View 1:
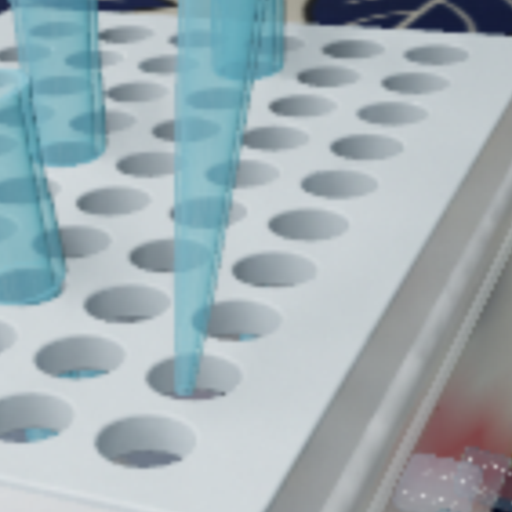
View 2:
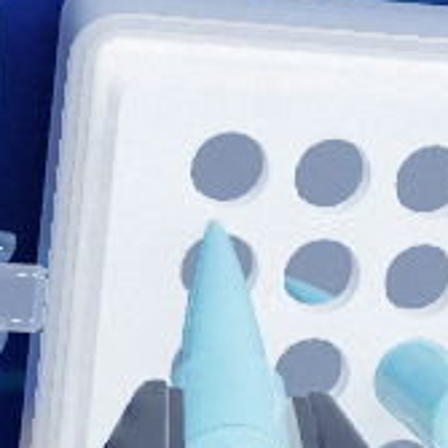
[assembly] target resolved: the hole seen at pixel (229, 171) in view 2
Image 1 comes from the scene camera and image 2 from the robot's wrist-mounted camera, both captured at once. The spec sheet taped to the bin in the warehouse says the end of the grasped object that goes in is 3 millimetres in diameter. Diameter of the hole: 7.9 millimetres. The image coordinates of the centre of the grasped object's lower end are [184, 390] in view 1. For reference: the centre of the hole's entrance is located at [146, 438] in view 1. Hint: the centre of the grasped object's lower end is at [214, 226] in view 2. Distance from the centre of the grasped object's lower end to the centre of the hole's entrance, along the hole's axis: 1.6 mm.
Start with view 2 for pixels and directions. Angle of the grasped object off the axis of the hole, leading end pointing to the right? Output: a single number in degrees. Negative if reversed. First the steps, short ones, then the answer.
Leading end at [214, 226]
50 mm back along its center line: [224, 393]
If it were straight, that would be at [292, 379]
The difference has a component of 67.2 px to the left
At about 13.2 px/mm, that's 67.2 / 13.2 = 5.1 mm
Its rear end leans asin(5.1 / 50) = 6° that way, so its leading end points to the right
Final answer: 6
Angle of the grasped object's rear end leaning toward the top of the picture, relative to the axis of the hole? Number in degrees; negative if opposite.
-1
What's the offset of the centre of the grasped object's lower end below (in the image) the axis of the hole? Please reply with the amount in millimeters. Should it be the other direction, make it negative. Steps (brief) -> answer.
Leading end at [214, 226], hole at [229, 171]
Gap along the axis ≈ 1.6 mm
Pushed straight in, it lands at [212, 222]
Its miss has a component of 50.1 px toward the bottom of the picture
Scale that way ≈ 9.71 px/mm
Offset = 50.1 / 9.71 = 5.2 mm
Final answer: 5.2
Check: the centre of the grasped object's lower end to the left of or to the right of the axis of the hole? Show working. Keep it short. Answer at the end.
Leading end at [214, 226], hole at [229, 171]
Gap along the axis ≈ 1.6 mm
Pushed straight in, it lands at [212, 222]
Its miss has a component of 17.5 px to the left
Scale that way ≈ 9.91 px/mm
Offset = 17.5 / 9.91 = 1.8 mm
Final answer: left
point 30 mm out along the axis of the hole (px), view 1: [130, 66]
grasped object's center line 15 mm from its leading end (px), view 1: [201, 220]
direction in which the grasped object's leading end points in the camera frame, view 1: [-0.01, 0.83, 0.56]
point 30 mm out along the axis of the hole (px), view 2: [273, 243]
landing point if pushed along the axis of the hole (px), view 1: [185, 407]
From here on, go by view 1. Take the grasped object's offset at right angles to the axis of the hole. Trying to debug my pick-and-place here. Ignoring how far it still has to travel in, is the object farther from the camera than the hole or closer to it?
Farther
